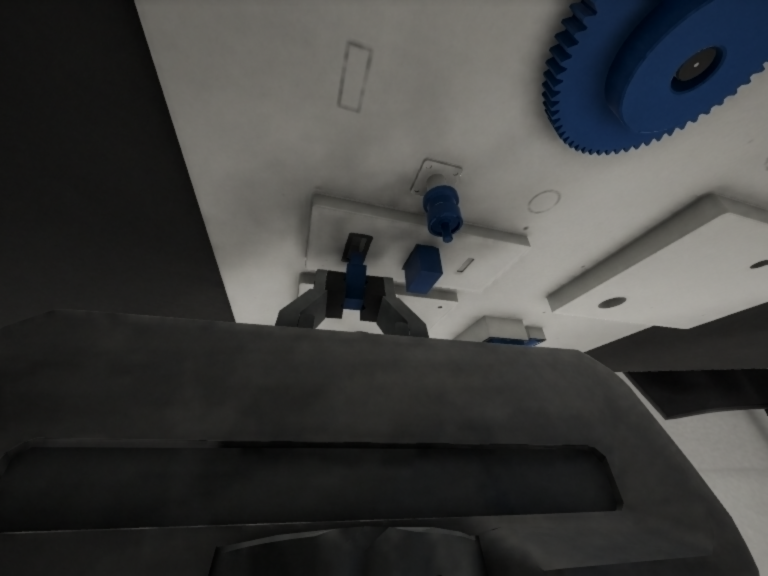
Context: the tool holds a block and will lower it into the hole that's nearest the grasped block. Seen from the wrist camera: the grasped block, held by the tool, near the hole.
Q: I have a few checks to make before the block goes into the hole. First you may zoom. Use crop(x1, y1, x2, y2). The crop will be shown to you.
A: crop(280, 230, 400, 350)
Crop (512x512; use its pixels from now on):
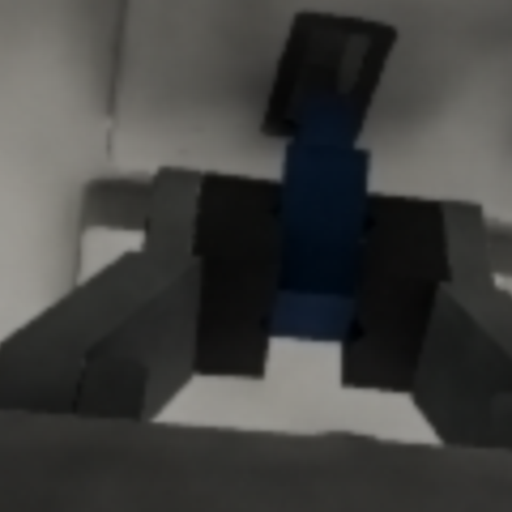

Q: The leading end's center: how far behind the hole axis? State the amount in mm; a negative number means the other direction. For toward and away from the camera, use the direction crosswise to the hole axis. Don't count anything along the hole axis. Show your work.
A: Leading end at [320, 141], hole at [326, 83]
Gap along the axis ≈ 3.8 mm
Pushed straight in, it lands at [321, 117]
Its miss has a component of 35.0 px away from the viewer
Scale that way ≈ 4.95 px/mm
Offset = 35.0 / 4.95 = 7.1 mm
Answer: 7.1

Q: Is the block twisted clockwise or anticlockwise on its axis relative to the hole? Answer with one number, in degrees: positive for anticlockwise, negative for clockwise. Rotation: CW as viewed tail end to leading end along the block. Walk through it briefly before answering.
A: Across its leading end, its midline runs from [294, 138] to [346, 144]
Matched to the hole, that would run from [294, 137] to [346, 146]
So it's rolled about 5° anticlockwise
Answer: 5

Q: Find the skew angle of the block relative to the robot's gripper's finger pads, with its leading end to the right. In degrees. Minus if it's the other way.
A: 0

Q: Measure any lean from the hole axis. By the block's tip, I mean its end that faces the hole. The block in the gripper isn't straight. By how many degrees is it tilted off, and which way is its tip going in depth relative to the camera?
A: 5°, tip away from the camera
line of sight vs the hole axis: 51°
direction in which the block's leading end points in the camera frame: [-0.02, -0.81, 0.59]
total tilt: 5°
